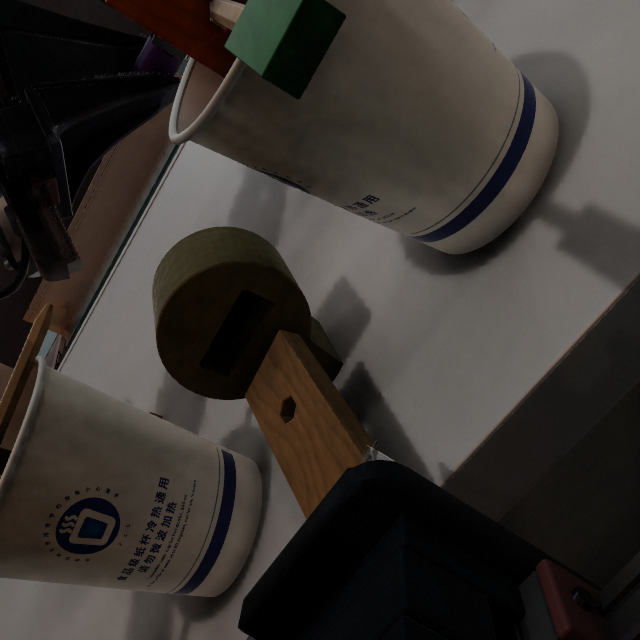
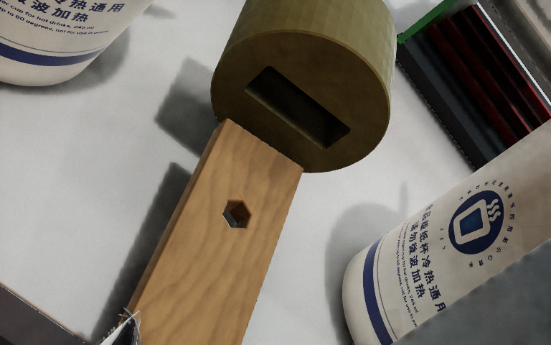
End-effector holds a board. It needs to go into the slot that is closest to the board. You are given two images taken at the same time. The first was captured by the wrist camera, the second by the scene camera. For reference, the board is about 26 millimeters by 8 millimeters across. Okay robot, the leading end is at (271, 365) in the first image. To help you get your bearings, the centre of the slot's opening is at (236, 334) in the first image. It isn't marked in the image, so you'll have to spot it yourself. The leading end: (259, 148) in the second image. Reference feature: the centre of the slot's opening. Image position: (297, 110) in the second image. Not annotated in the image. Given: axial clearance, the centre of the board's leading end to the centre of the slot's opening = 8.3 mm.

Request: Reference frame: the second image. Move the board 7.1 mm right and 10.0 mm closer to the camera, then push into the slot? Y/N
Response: No. Swing the board's tail end 4.9 deg right and 8.2 deg closer to the camera, pivoting on its leading end. Roll it 4.5 deg clockwise, as seen from its tail end. Then make that move, and slide it straight in.

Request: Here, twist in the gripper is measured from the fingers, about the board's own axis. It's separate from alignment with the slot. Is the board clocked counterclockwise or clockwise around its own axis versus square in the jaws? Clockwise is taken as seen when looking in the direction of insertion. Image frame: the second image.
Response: counterclockwise
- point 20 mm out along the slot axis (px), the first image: (246, 366)
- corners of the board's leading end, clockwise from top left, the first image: (278, 328), (300, 334), (264, 400), (243, 396)
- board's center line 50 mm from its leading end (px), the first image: (335, 474)
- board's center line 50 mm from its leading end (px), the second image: (190, 312)
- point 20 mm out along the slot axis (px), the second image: (284, 161)
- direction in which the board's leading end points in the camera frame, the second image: [0.30, -0.77, 0.57]
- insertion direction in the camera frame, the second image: [0.19, -0.71, 0.68]
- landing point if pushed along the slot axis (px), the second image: (265, 128)
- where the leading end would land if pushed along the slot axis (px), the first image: (266, 352)

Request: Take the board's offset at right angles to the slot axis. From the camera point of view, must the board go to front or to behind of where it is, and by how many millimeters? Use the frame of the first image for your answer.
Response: To front, 10.0 mm

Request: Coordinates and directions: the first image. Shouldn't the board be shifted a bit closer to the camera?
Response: Yes
